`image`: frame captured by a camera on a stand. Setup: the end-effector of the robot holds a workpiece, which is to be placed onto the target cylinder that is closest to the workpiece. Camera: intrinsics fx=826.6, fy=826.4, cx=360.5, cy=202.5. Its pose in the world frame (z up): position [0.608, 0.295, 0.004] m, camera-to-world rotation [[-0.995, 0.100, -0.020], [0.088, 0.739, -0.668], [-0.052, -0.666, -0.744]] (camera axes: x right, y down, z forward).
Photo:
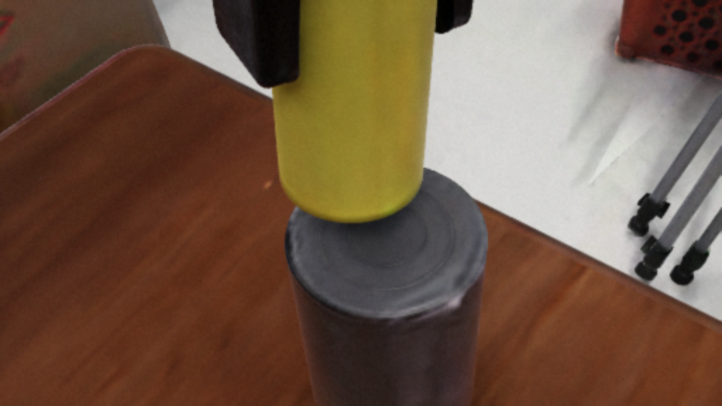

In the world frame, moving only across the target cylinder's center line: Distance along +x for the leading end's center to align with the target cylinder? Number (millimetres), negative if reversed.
-6.0
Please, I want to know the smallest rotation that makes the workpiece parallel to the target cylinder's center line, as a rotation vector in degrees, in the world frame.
[-3, 4, 0]
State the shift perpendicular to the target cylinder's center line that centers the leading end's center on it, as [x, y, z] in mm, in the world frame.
[-6.0, 6.8, 0.0]
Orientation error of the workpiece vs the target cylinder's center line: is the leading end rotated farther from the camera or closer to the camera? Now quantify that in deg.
3 deg closer
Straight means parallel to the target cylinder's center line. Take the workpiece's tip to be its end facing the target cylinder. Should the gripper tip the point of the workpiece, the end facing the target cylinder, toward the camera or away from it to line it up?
Away from it
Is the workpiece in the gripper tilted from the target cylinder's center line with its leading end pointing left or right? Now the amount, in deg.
3 deg left
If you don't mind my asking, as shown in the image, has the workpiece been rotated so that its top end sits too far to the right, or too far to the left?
Its top end sits 3° too far to the right.
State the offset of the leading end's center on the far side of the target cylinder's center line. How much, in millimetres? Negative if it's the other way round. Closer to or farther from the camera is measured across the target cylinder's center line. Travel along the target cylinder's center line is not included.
+6.6
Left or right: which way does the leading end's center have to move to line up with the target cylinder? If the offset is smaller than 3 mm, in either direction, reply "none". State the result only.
right
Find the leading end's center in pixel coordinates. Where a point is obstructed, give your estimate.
[351, 173]
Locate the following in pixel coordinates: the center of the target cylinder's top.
[385, 233]
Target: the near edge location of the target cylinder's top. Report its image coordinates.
[392, 318]
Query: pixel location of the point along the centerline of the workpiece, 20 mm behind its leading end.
[351, 95]
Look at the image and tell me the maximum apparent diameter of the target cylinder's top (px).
203
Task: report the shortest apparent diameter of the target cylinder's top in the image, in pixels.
156
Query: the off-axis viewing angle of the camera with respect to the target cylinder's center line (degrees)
40
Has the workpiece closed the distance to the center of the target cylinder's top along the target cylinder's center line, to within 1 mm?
no
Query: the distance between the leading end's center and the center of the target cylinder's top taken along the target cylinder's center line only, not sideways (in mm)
12.1
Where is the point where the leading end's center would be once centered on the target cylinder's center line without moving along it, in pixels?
[383, 194]
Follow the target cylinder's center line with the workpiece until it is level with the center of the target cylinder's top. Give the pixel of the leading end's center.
[354, 212]
